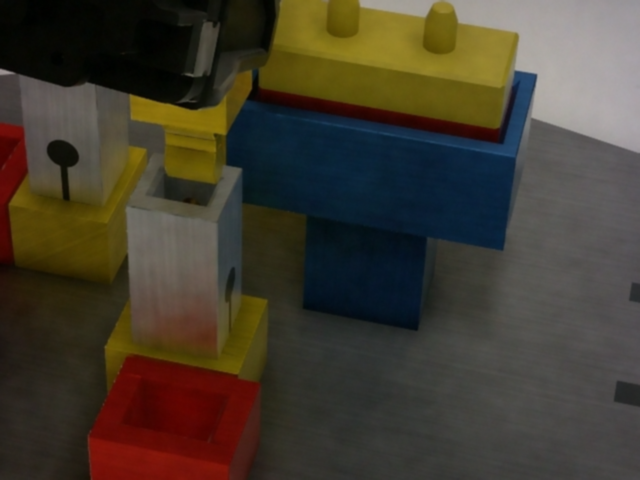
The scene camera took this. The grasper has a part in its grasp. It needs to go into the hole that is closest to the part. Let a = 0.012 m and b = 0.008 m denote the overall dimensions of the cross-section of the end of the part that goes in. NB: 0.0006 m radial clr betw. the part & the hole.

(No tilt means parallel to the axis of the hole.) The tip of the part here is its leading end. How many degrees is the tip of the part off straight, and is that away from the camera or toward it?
3.3°, toward the camera
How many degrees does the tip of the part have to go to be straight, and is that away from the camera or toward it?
3.3°, away from the camera
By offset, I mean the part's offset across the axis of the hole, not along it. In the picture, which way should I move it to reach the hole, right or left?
left
